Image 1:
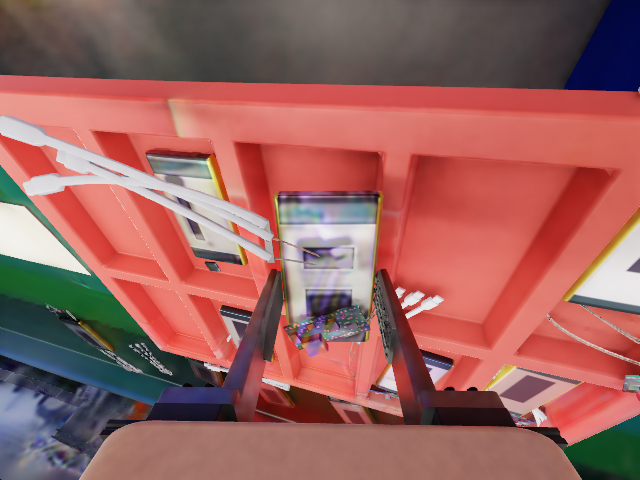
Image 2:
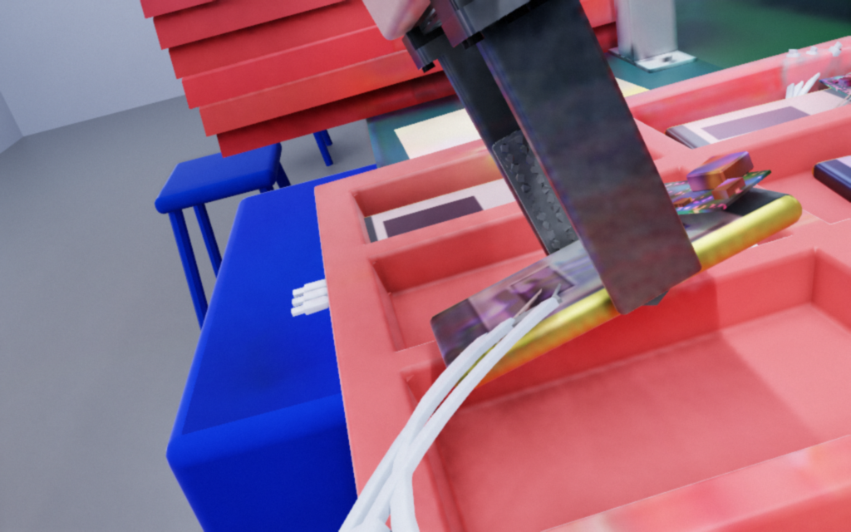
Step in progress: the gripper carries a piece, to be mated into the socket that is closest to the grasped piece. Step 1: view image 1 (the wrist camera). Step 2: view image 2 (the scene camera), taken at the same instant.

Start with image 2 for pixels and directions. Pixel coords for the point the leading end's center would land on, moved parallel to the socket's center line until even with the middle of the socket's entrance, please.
[609, 354]

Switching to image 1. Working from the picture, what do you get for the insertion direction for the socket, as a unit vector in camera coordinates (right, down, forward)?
[0.27, -0.66, 0.70]

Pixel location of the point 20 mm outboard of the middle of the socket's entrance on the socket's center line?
[305, 271]

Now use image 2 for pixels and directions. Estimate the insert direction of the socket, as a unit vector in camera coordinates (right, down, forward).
[0.22, 0.86, 0.46]

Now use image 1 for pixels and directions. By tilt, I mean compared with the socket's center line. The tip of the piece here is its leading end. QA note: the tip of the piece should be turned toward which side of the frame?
Right

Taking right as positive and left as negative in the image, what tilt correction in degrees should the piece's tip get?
10°

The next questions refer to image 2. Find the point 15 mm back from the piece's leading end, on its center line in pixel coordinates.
[582, 248]

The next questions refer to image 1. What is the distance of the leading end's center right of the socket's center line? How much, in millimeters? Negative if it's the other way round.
14

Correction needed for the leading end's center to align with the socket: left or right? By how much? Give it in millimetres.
14 mm left

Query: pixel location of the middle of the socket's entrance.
[313, 252]

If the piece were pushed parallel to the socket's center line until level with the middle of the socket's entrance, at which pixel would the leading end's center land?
[337, 243]

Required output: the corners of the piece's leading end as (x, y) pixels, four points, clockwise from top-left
[277, 189], [380, 189], [366, 332], [291, 331]

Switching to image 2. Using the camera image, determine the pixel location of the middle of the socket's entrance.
[670, 373]

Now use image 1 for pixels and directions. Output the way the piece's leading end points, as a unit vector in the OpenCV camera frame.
[0.03, -0.52, 0.85]

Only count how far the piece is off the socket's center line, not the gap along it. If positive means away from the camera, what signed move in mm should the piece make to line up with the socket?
+18 mm

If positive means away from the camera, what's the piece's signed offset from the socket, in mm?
-18 mm

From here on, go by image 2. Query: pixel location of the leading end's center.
[600, 288]

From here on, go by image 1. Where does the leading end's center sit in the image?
[328, 271]

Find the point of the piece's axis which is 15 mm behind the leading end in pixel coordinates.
[328, 286]

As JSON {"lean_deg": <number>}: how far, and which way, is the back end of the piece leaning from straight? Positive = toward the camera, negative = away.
{"lean_deg": 15}
